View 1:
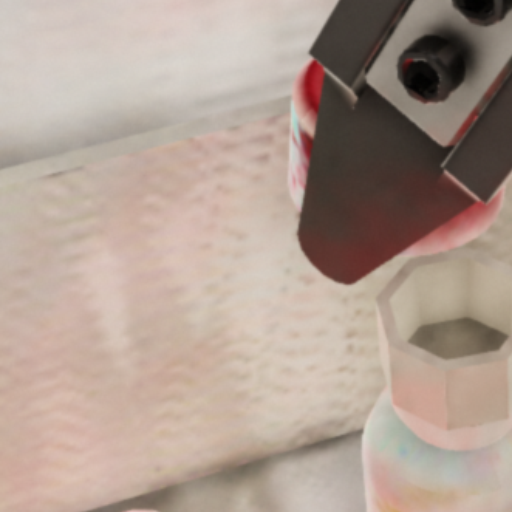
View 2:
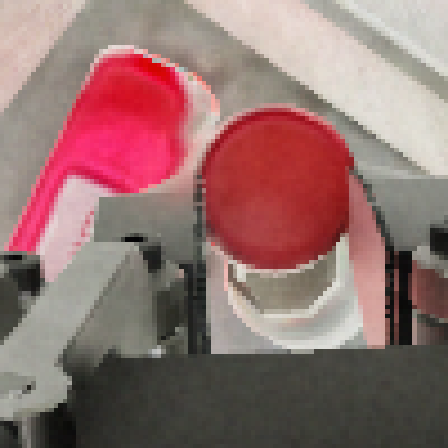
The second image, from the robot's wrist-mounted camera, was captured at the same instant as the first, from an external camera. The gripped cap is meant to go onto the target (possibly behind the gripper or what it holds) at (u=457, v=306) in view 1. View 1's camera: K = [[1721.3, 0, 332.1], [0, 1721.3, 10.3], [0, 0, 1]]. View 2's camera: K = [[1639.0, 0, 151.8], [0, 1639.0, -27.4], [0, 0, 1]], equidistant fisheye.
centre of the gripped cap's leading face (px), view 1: (395, 187)
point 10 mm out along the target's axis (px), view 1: (455, 242)
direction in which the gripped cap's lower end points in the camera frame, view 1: [-0.06, 0.83, 0.55]
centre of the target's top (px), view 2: (282, 257)
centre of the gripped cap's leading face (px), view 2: (273, 195)
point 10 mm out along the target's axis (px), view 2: (275, 250)
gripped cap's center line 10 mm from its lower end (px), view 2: (275, 189)
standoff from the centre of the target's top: 14 mm
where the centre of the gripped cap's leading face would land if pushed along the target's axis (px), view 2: (283, 208)
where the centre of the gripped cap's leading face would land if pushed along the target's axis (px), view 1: (401, 279)
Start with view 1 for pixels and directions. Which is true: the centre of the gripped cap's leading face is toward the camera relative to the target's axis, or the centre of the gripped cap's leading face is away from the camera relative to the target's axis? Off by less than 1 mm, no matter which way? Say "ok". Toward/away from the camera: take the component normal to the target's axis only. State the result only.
away
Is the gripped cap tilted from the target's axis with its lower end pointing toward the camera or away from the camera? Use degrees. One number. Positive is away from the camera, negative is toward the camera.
-5
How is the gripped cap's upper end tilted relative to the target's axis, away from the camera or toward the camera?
away
